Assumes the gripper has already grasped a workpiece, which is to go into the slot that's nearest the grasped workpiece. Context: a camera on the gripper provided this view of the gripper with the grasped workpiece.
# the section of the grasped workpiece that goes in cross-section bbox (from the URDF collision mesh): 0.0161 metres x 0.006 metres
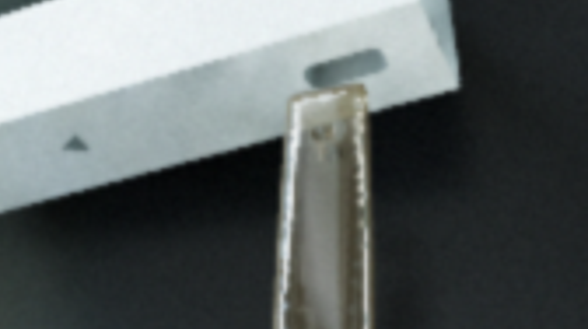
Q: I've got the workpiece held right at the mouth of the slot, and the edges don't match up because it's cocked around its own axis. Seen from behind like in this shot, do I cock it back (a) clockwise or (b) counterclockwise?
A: b
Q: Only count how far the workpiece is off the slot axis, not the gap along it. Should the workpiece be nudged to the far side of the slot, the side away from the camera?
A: No
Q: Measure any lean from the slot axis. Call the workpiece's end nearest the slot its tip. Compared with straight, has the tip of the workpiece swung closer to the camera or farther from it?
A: farther
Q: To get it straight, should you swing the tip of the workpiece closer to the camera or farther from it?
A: closer
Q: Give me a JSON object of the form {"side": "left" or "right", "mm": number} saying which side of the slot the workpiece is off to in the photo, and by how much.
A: {"side": "left", "mm": 3.6}
